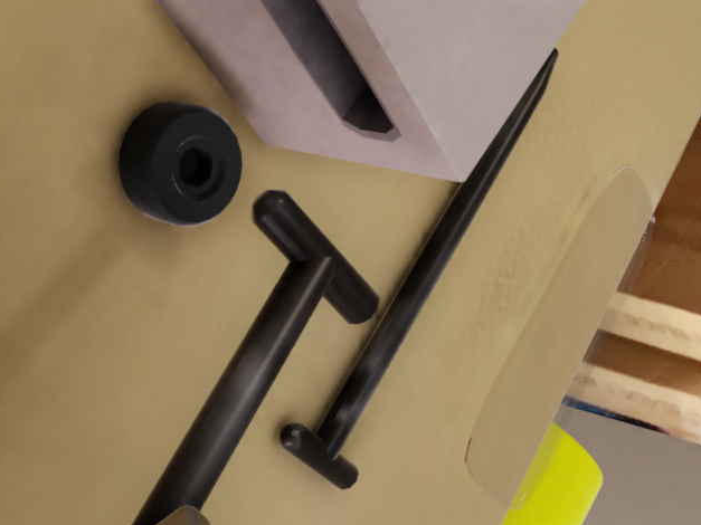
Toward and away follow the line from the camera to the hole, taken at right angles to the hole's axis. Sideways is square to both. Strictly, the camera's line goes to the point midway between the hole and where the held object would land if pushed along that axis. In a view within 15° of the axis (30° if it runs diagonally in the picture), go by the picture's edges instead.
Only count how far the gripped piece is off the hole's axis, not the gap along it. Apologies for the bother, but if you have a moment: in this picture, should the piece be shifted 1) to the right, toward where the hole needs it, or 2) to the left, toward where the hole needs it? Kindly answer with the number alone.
2
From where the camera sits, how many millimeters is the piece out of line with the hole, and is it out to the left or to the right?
12.1 mm, to the right
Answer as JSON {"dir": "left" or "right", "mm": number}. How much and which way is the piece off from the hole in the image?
{"dir": "right", "mm": 12.1}
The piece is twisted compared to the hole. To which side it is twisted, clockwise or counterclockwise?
Counterclockwise
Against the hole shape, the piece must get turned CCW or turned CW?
CW
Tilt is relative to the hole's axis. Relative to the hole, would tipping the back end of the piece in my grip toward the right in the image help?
No
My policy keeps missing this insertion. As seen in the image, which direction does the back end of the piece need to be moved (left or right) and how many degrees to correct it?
Left, 4 degrees
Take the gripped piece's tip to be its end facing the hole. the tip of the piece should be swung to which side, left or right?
right
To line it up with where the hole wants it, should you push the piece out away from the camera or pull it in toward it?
Pull in
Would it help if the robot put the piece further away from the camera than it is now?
No
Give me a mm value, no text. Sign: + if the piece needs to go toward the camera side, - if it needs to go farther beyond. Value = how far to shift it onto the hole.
0.8
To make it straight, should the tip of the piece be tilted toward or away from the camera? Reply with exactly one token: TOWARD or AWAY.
TOWARD
